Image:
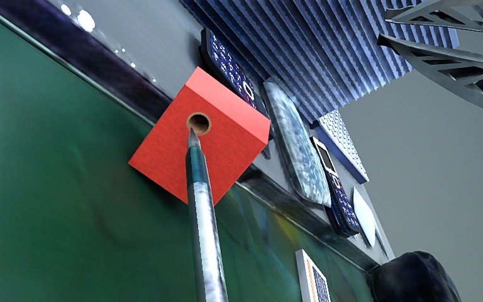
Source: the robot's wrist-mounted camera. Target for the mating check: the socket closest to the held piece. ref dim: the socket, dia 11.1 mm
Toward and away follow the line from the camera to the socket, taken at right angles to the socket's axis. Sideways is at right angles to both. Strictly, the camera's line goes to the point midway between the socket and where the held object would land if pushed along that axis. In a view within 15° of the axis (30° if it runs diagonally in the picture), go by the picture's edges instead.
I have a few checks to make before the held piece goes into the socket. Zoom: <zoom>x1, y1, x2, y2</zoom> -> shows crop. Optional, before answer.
<zoom>130, 90, 230, 190</zoom>
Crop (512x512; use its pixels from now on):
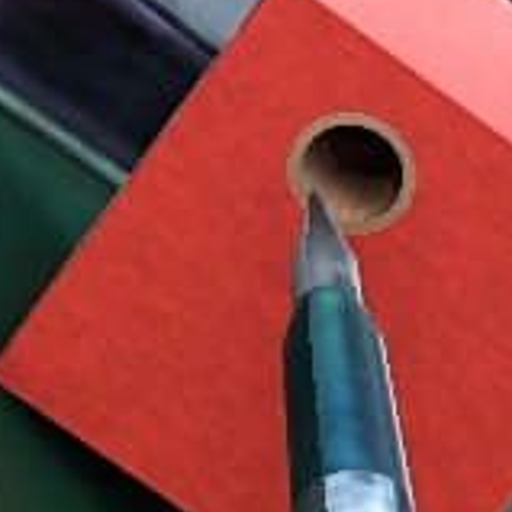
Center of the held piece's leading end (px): (313, 192)
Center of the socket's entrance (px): (351, 173)
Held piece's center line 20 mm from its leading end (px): (326, 299)
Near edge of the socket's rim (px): (374, 130)
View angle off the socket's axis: 23 degrees
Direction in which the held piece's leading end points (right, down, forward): [-0.14, -0.56, 0.82]
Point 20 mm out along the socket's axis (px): (316, 243)
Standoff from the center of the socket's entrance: 11 mm
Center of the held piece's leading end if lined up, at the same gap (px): (333, 209)
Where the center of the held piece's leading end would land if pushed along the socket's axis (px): (331, 157)
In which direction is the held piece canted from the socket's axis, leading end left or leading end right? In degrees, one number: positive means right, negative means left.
-17
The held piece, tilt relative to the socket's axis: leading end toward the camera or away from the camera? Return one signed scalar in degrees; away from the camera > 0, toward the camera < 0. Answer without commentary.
-3
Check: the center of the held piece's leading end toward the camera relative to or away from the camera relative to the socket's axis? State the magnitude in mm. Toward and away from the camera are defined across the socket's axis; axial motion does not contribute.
1 mm toward
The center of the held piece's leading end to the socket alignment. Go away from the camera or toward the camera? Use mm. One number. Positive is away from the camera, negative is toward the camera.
+1
